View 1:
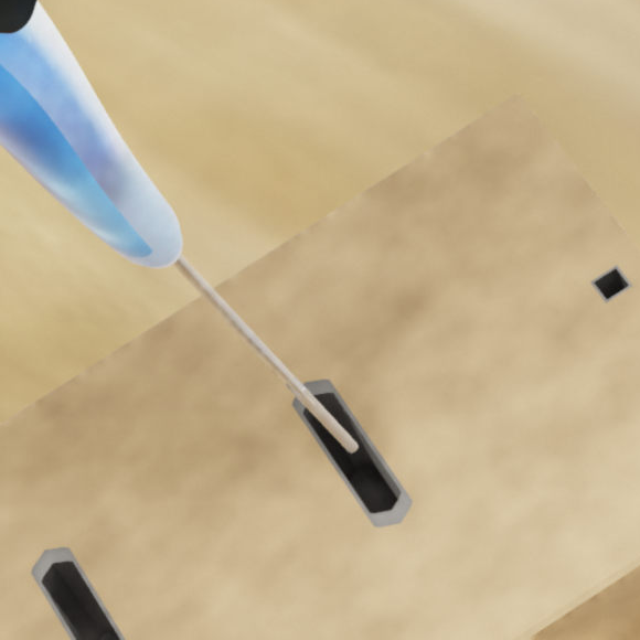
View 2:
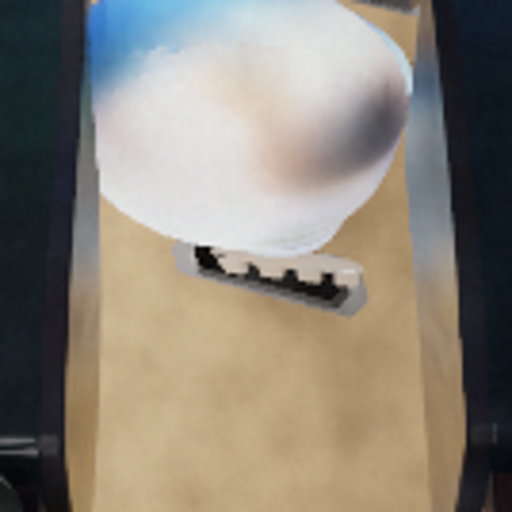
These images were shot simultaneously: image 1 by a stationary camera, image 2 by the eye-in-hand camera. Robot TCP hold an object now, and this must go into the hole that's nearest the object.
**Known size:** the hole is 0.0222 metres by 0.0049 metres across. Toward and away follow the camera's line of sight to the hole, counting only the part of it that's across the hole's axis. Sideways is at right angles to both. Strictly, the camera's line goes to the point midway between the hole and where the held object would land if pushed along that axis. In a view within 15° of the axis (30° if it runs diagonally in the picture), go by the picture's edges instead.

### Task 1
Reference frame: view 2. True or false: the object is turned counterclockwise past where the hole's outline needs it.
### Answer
True
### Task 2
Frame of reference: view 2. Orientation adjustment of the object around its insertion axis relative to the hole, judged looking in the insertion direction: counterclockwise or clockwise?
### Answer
clockwise
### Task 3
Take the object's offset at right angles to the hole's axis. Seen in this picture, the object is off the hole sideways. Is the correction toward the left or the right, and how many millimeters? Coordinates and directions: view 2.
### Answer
Toward the left, 2.7 mm
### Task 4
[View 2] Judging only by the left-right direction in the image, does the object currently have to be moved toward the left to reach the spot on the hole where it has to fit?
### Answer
Yes
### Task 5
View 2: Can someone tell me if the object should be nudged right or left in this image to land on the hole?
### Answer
It should be nudged left.
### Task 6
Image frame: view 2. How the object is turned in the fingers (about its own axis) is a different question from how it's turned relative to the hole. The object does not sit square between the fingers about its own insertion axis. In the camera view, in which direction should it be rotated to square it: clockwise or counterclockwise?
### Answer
Counterclockwise
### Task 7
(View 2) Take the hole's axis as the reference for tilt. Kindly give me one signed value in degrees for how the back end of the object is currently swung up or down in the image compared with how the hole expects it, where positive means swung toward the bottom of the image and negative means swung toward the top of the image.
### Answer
-8°
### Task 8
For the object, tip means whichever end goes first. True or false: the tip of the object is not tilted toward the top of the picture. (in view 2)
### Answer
True
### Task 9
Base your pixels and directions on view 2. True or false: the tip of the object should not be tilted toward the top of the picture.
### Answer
False
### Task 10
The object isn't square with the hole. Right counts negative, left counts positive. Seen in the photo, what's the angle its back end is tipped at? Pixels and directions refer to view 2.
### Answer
3°
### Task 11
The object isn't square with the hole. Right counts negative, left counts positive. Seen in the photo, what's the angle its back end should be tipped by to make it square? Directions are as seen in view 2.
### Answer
-3°
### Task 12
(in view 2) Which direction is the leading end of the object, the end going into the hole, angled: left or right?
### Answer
right
